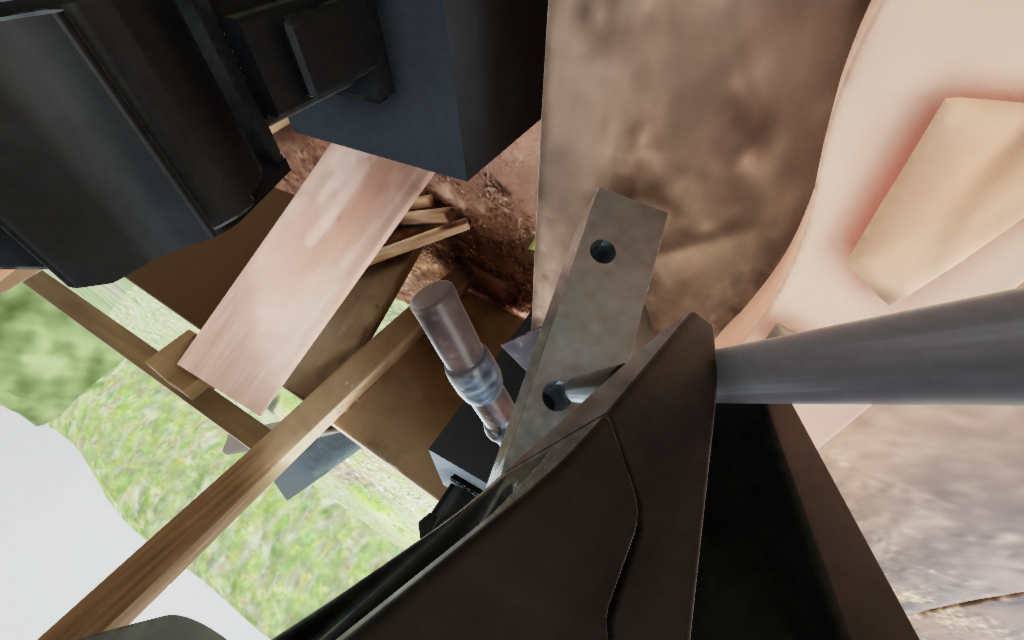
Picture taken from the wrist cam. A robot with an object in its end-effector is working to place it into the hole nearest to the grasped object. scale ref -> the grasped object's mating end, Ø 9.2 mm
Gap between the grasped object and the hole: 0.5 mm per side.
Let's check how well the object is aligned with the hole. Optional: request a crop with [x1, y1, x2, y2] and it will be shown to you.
[530, 340, 630, 440]
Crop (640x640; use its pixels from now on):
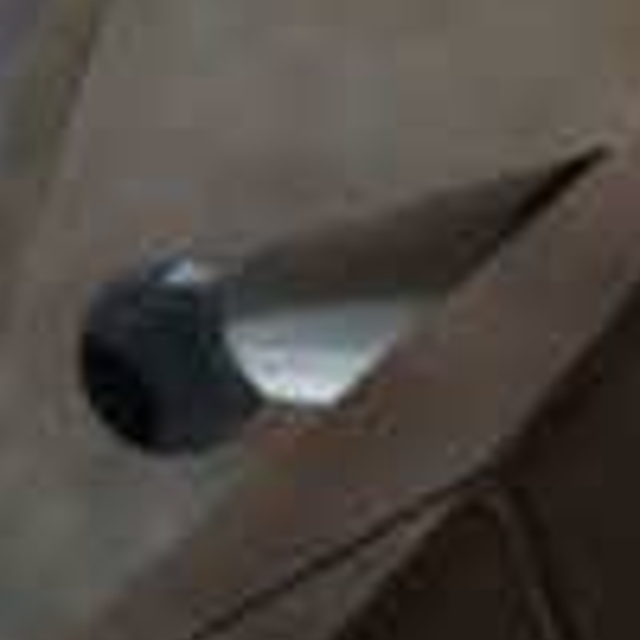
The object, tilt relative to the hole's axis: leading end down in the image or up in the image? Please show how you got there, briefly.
Leading end at (300, 319)
10 mm back along its center line: (359, 313)
If it were straight, that would be at (358, 283)
The difference has a component of 29.7 px down in the image
At about 22.1 px/mm, that's 29.7 / 22.1 = 1.3 mm
Its tail end leans asin(1.3 / 10) = 7° that way, so its leading end points up in the image
Answer: up
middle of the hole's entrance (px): (173, 358)
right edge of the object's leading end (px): (384, 320)
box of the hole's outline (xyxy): [78, 262, 268, 456]
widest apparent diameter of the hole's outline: 200 px
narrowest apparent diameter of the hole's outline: 185 px
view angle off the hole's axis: 15°
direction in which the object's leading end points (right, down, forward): [-0.12, 0.18, 0.98]
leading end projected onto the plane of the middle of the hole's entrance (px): (236, 358)
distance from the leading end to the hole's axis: 3.4 mm
